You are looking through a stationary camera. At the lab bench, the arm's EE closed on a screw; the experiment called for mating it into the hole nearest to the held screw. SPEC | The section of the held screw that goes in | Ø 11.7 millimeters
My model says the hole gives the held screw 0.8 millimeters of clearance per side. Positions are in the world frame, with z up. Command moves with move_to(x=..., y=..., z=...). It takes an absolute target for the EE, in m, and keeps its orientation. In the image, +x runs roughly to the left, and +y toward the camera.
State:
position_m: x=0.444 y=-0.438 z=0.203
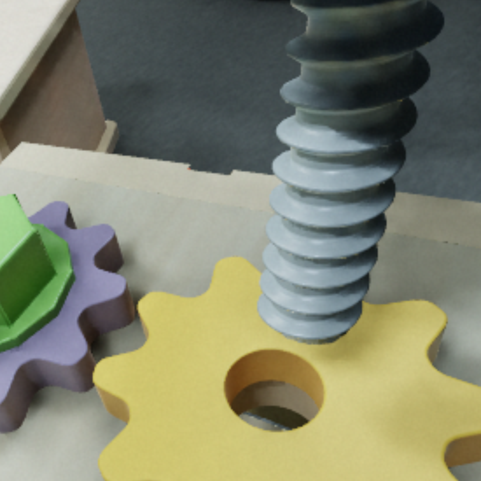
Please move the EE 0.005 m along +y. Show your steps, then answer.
Now at x=0.444 y=-0.438 z=0.203
Move by x=0.000 y=0.005 z=0.000
x: 0.444 + 0.000 = 0.444
y: -0.438 + 0.005 = -0.433
z: 0.203 + 0.000 = 0.203
Answer: move_to(x=0.444, y=-0.433, z=0.203)
